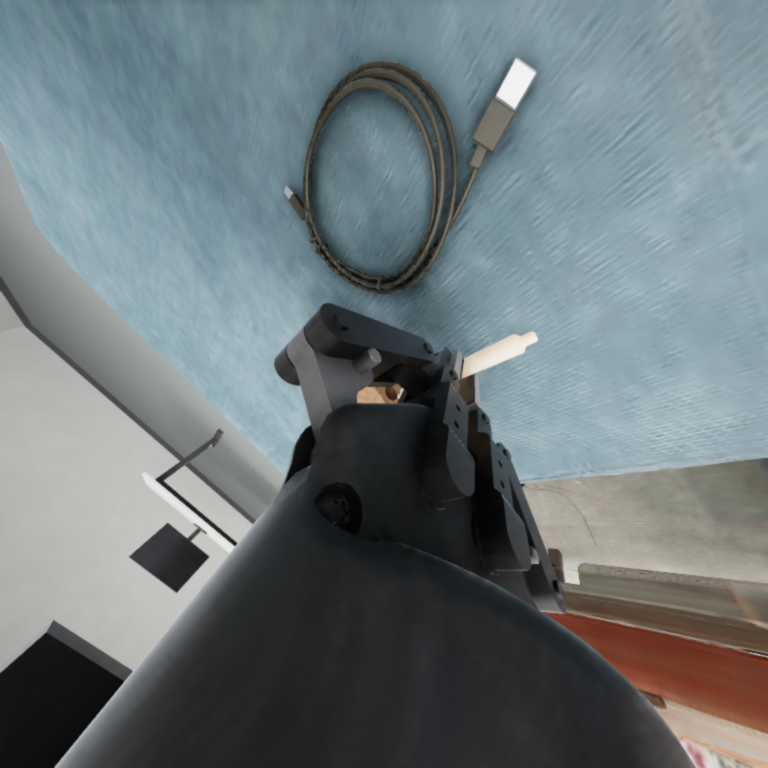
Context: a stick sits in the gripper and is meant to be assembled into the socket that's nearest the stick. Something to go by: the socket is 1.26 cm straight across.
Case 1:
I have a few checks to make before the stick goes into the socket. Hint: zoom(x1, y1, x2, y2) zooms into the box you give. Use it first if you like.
zoom(350, 350, 450, 450)
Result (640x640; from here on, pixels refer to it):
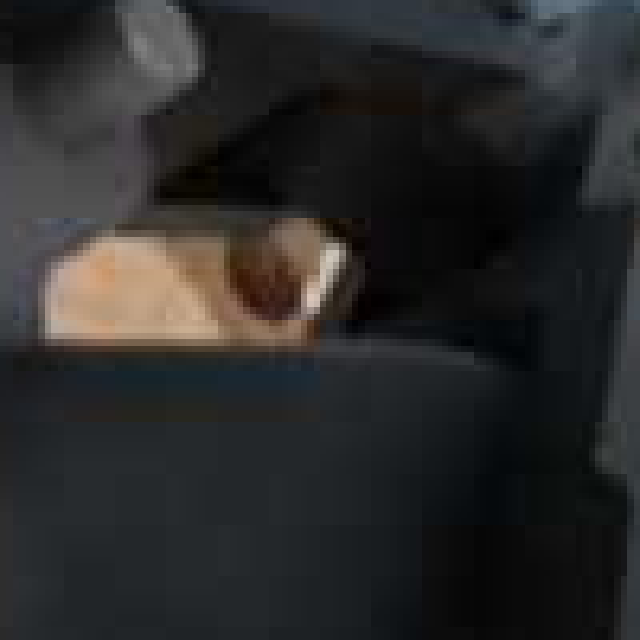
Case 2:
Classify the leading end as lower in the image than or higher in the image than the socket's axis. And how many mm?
5.8 mm lower
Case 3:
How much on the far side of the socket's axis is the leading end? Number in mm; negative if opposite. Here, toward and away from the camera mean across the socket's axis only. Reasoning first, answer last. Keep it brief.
Leading end at [314, 303], socket at [263, 276]
Gap along the axis ≈ 2.7 mm
Pushed straight in, it lands at [299, 311]
Its miss has a component of 15.2 px away from the camera
Scale that way ≈ 5.17 px/mm
Offset = 15.2 / 5.17 = 2.9 mm
Answer: 2.9
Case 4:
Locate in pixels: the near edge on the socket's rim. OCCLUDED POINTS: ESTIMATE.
[233, 292]
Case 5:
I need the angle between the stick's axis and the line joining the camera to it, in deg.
48
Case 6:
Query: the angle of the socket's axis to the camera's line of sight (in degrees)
50
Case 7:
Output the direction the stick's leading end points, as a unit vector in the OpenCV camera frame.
[-0.63, 0.35, 0.69]
